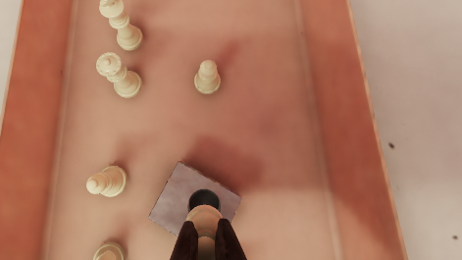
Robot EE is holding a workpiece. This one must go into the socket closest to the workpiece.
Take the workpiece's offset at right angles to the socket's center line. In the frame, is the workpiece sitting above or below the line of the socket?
Below
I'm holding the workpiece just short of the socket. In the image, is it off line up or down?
down
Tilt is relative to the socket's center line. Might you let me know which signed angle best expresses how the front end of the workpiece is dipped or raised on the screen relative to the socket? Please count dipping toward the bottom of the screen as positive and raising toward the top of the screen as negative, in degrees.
-13.3°
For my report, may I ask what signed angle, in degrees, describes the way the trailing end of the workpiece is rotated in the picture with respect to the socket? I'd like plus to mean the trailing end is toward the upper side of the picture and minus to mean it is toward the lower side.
-13.3°
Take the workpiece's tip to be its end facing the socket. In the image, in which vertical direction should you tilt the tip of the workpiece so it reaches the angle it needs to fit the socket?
Down
